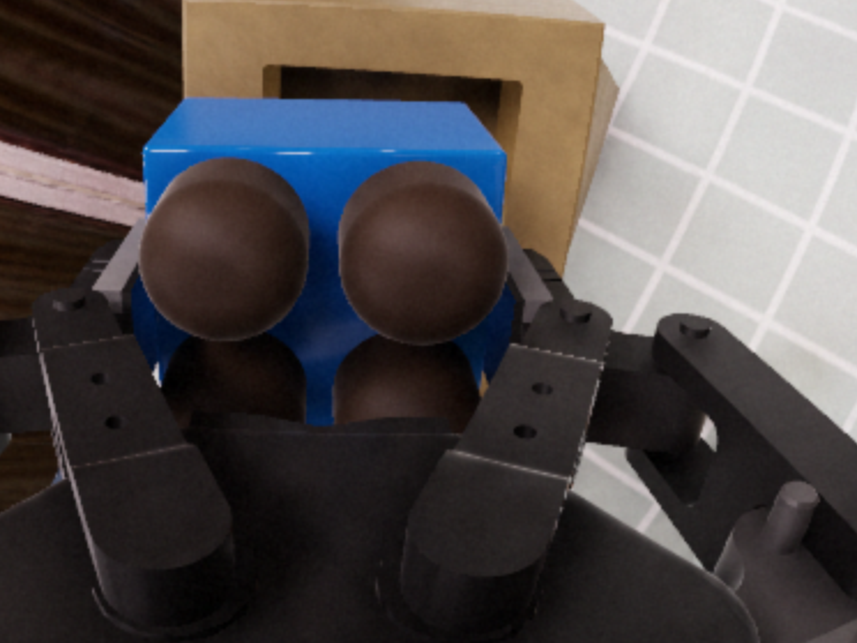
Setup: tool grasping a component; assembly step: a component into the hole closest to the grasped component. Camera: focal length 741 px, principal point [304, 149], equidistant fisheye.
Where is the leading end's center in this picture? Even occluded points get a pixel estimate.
[322, 233]

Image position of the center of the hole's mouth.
[385, 192]

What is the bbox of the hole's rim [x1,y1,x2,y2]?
[261, 64, 523, 305]

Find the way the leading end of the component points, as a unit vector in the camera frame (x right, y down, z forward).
[0.03, -0.28, 0.96]

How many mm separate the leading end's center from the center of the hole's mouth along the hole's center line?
23.2 mm

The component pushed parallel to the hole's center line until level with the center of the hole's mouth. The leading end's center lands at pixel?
[330, 191]

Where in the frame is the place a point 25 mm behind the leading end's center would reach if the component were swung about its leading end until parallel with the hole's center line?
[310, 291]

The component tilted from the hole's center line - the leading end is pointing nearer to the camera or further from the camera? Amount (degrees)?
further, 5.2 degrees

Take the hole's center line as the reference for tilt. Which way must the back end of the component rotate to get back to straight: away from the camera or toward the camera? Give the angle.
Away from the camera, 5.2°

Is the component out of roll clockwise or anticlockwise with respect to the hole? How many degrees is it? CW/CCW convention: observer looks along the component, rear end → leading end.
anticlockwise, 1.3 degrees

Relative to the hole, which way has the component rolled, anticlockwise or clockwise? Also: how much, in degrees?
anticlockwise, 1.3 degrees

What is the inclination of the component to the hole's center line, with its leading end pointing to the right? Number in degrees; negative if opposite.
-4.7

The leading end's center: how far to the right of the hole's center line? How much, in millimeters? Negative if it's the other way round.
-13.7

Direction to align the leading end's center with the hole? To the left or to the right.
right

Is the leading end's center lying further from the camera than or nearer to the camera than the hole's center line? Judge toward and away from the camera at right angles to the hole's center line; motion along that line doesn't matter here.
further

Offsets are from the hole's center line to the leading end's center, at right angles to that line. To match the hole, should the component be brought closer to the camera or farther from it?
Closer
